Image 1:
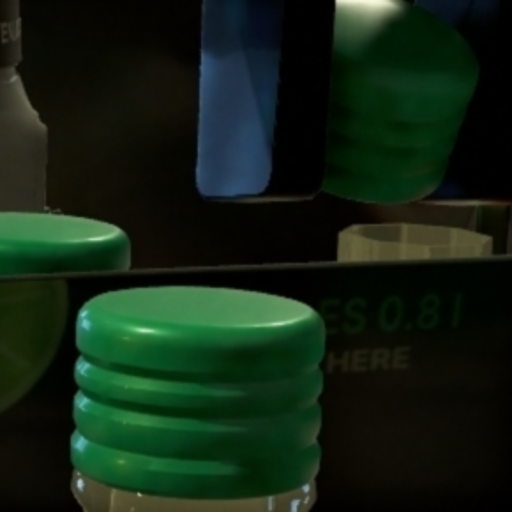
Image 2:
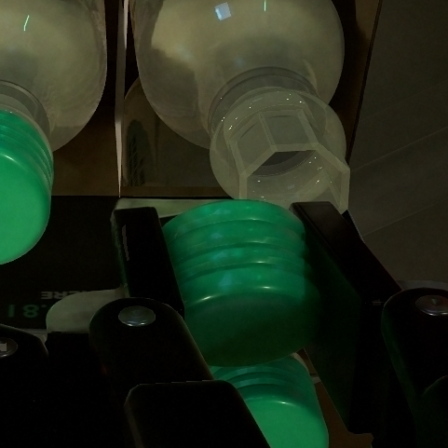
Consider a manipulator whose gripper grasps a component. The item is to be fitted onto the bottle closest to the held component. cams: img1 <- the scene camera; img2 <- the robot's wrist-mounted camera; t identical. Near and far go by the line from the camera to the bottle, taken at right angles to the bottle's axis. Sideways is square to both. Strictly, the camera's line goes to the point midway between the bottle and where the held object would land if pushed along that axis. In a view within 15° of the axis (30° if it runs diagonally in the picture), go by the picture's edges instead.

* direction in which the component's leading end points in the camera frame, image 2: [0.00, -0.78, 0.62]
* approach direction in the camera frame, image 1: [-0.05, 0.99, 0.16]
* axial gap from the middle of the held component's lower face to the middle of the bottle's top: 11.4 mm
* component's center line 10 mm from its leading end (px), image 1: [367, 84]
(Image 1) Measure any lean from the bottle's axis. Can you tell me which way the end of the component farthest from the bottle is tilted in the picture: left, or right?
Right
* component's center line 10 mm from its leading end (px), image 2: [235, 293]
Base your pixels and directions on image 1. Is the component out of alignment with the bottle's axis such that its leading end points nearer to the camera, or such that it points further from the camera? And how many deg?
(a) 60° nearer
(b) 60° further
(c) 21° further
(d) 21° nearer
c
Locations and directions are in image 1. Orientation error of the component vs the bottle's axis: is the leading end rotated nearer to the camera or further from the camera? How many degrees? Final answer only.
21° further
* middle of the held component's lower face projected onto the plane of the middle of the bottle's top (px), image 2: [219, 207]
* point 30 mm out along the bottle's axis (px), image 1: [429, 5]
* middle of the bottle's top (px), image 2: [293, 192]
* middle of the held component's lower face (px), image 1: [345, 152]
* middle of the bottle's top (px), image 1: [416, 234]
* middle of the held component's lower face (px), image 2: [227, 240]
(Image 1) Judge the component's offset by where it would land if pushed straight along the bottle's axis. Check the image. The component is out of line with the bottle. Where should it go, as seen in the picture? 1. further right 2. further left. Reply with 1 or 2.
1
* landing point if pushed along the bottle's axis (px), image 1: [340, 240]
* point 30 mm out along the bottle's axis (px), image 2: [332, 289]
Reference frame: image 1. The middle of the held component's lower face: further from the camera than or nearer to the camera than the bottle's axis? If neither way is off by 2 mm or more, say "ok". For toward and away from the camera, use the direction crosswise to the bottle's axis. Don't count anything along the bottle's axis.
nearer
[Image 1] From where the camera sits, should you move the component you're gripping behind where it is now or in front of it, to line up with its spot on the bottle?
Behind
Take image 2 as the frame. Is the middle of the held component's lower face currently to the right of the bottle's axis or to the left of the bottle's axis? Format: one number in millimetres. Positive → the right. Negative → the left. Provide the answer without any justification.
-13.1
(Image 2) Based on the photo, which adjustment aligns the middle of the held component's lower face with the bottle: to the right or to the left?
right
